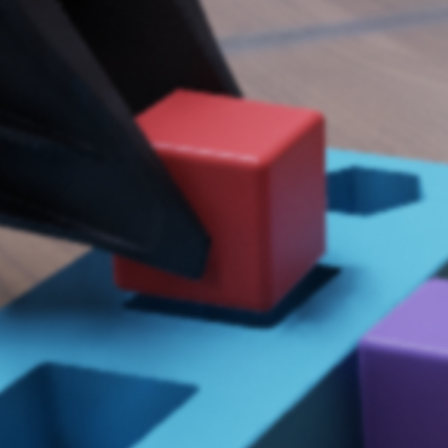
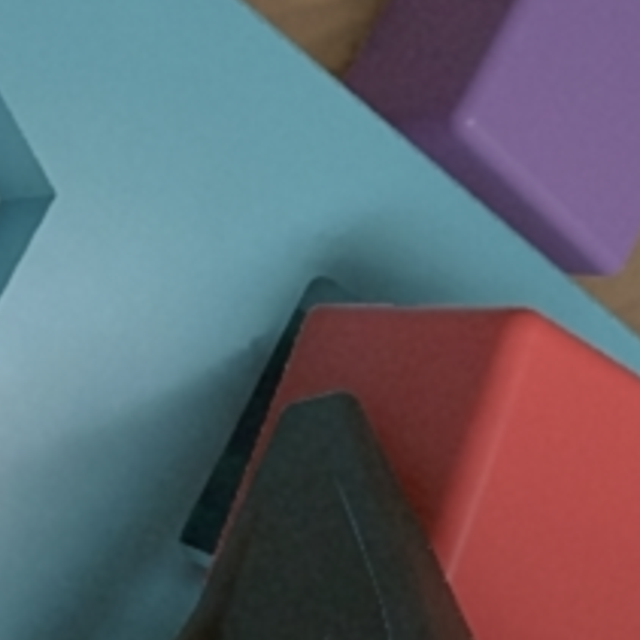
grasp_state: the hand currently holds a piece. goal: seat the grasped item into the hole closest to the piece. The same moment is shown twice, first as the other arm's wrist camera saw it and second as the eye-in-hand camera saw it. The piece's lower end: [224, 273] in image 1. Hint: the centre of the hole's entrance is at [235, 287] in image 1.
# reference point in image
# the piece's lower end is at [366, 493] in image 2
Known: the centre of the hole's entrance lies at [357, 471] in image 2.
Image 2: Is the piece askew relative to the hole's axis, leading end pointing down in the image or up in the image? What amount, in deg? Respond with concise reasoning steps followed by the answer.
Leading end at [366, 493]
30 mm back along its center line: [519, 537]
If it were straight, that would be at [515, 550]
The difference has a component of 14.1 px up in the image
At about 8.72 px/mm, that's 14.1 / 8.72 = 1.6 mm
Its back end leans asin(1.6 / 30) = 3° that way, so its leading end points down in the image
Answer: down, 3°
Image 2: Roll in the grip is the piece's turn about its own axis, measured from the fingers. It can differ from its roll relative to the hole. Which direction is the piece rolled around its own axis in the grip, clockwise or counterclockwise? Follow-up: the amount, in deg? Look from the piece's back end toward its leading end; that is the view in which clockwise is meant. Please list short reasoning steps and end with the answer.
Across its leading end, its midline runs from [315, 632] to [415, 359]
Square in the fingers, that would run from [311, 631] to [419, 360]
So it's rolled about 2° counterclockwise
Answer: counterclockwise, 2°
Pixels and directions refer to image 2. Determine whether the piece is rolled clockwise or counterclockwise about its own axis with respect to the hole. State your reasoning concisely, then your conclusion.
Across its leading end, its midline runs from [315, 632] to [415, 359]
Matched to the hole, that would run from [305, 628] to [424, 364]
So it's rolled about 5° counterclockwise
Answer: counterclockwise
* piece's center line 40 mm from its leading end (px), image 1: [218, 127]
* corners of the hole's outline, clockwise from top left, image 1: [117, 307], [202, 246], [345, 267], [270, 331]
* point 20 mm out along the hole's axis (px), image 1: [228, 215]
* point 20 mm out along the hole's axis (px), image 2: [446, 502]
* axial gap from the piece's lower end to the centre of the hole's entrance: 3.8 mm
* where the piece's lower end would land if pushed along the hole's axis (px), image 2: [351, 487]
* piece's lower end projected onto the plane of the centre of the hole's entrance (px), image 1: [225, 286]
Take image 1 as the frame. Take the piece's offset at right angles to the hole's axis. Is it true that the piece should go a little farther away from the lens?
No
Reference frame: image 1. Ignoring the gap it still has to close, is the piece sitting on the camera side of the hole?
No
